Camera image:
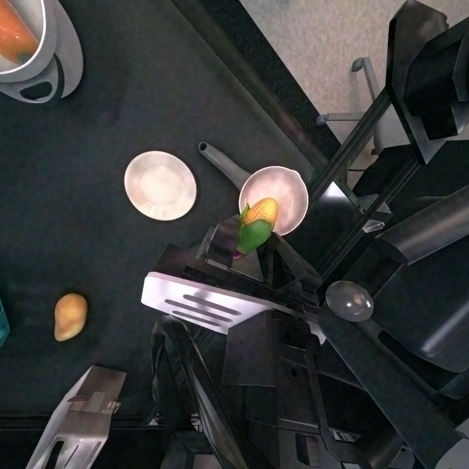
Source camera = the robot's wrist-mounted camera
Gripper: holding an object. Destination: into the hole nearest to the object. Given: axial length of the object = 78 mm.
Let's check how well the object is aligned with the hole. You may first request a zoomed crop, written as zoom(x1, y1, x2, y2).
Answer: zoom(180, 160, 300, 280)
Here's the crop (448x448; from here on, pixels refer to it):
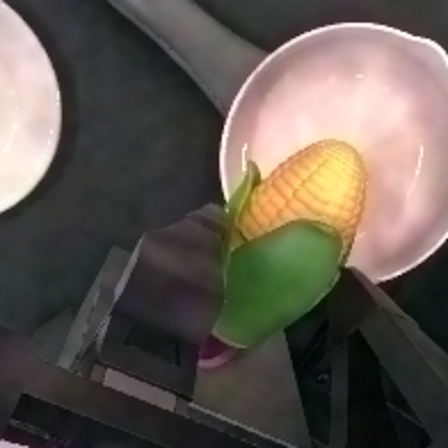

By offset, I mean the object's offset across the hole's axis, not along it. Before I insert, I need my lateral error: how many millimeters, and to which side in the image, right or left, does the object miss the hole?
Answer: 17 mm, right

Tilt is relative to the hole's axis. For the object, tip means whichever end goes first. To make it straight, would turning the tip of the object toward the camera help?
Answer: Yes

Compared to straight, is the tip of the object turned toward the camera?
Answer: No
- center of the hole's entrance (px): [179, 317]
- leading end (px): [227, 327]
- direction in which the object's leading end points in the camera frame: [-0.47, 0.76, 0.44]

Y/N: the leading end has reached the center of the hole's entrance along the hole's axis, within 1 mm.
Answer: no
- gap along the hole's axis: 9 mm
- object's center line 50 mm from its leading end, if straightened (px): [301, 216]
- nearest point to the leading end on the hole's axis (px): [190, 299]
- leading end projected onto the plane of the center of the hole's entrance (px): [215, 344]
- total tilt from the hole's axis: 2°
